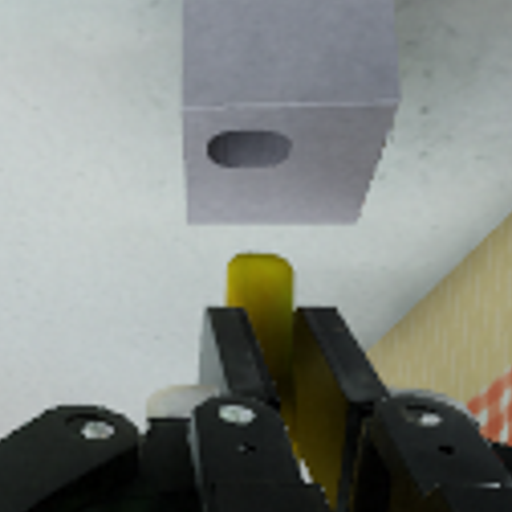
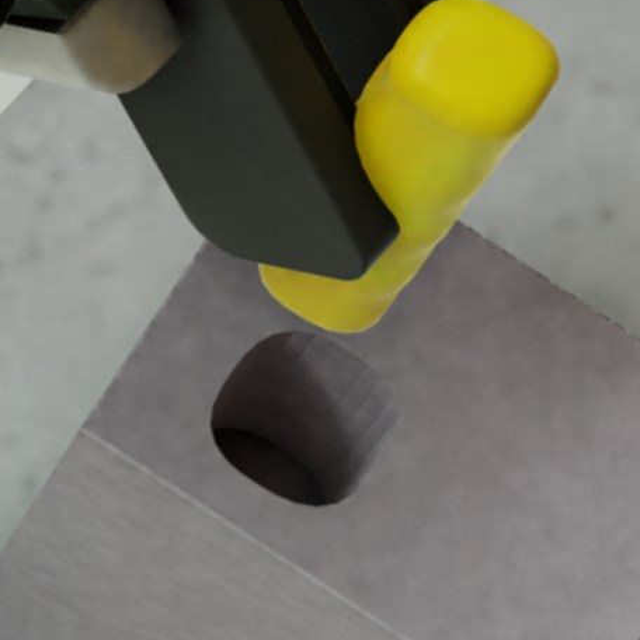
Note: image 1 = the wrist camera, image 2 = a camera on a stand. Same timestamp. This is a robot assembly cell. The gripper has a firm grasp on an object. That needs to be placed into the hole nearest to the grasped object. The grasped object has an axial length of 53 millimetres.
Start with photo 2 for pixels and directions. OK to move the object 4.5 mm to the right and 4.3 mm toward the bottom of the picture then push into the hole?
Yes. It's already straight, so go ahead.
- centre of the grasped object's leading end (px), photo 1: x=260, y=259
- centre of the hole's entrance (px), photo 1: x=248, y=150
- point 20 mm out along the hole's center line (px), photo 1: x=249, y=242
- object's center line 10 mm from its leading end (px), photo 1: x=259, y=310
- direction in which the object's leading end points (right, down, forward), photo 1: [0.09, -0.93, 0.35]
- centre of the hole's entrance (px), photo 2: x=305, y=419
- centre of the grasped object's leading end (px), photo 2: x=329, y=272
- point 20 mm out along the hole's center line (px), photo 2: x=359, y=345
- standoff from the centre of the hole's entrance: 25.9 mm
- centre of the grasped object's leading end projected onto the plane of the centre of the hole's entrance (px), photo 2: x=260, y=371
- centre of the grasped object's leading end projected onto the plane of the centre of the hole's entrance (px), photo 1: x=257, y=135
